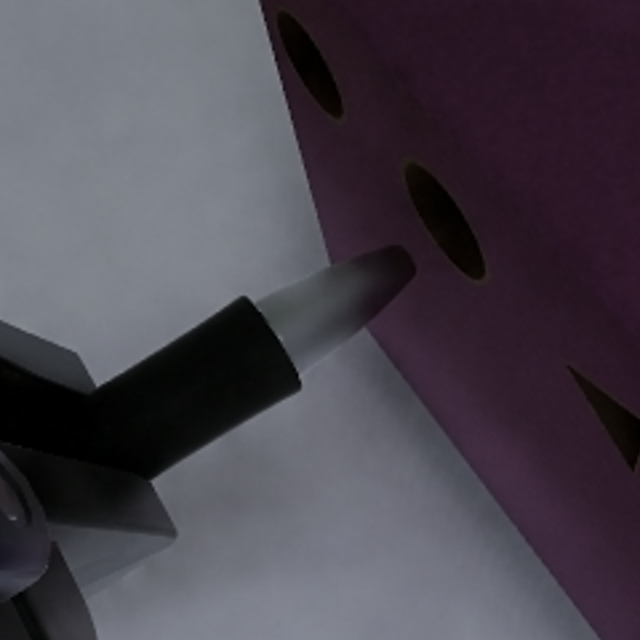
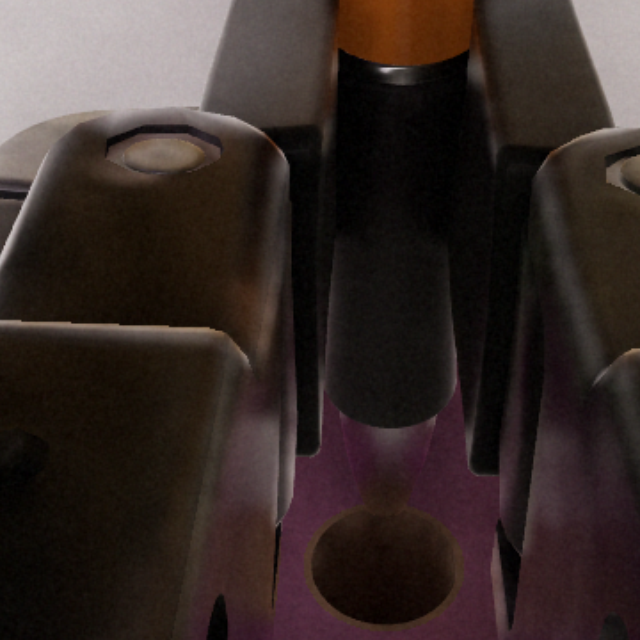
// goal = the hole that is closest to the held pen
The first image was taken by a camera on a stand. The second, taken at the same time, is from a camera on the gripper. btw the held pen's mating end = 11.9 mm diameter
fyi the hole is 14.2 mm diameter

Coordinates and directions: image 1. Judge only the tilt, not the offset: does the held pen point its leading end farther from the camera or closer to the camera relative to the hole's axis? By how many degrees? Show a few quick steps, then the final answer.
If it were straight, the held pen would be seen about 77° from end-on
It's seen about 77° from end-on
Its rear end leans 77 - 77 = 0°
Final answer: 0°

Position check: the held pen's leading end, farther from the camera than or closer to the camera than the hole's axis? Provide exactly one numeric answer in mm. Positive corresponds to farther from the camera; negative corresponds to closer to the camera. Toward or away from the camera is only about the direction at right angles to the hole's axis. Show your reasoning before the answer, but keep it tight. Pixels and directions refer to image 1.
Image 1: leading end at [408, 258], hole at [443, 221]
Image 2: leading end at [384, 505], hole at [384, 564]
Let g be the gap along the axis, d the offset away from image 1's camera, and s the offset downward in image 1
s ≈ 1.3 mm
In image 1 it looks 5.1 mm out along the axis: 0.96 g + 0.27 d = 5.1
In image 2 it looks 5.6 mm out along the axis: 0.62 g + 0.75 d + 0.23 s = 5.6
Solving: g = 4.3 mm, d = 3.5 mm
Final answer: 3.5

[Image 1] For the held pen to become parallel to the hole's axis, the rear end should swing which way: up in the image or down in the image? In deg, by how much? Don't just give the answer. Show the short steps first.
Leading end at [408, 258]
30 mm back along its center line: [168, 406]
If it were straight, that would be at [168, 406]
The difference has a component of 0.4 px up in the image
At about 9.49 px/mm, that's 0.4 / 9.49 = 0.0 mm
Its rear end leans asin(0.0 / 30) = 0° that way
Final answer: 0°

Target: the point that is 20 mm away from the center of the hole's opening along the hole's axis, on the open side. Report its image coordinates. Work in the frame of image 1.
[279, 323]

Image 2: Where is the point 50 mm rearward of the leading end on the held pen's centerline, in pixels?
[400, 68]

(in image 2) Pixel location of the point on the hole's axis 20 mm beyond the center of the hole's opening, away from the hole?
[389, 420]

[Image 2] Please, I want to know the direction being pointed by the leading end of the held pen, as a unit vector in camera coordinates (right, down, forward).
[-0.01, 0.76, 0.65]

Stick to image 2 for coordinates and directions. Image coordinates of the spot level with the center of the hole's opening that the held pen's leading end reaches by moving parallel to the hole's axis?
[383, 533]

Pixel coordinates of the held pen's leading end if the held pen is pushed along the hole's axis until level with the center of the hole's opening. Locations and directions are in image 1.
[442, 236]
